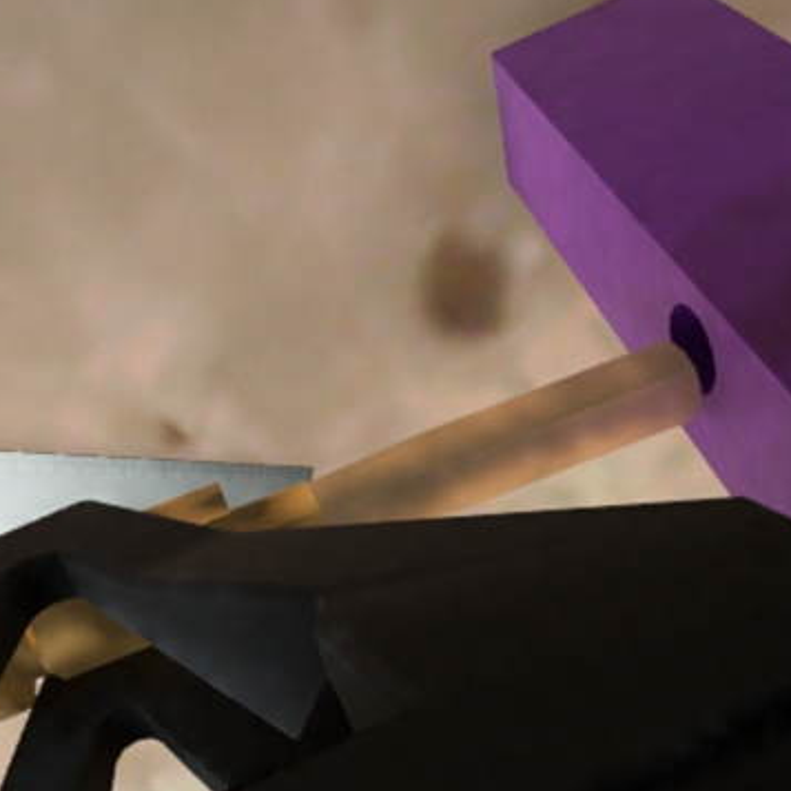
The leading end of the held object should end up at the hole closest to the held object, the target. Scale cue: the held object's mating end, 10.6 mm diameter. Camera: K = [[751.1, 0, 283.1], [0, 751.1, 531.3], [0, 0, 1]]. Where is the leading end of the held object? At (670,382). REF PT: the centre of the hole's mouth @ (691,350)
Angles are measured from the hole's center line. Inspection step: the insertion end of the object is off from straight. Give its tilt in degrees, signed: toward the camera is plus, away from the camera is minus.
-15°
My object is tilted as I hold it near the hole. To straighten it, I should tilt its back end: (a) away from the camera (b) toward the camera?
a
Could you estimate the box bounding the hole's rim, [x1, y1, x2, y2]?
[669, 303, 715, 395]
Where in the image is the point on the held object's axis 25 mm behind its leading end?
(488,453)
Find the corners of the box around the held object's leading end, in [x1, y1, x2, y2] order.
[642, 341, 701, 422]
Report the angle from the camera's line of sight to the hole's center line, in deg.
70
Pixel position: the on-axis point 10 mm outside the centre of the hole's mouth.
(610,379)
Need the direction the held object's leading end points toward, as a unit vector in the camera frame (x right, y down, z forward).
[0.93, -0.36, 0.06]
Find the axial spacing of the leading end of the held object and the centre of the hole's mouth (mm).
3.4
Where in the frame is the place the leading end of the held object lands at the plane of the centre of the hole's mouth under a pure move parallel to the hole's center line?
(698,372)
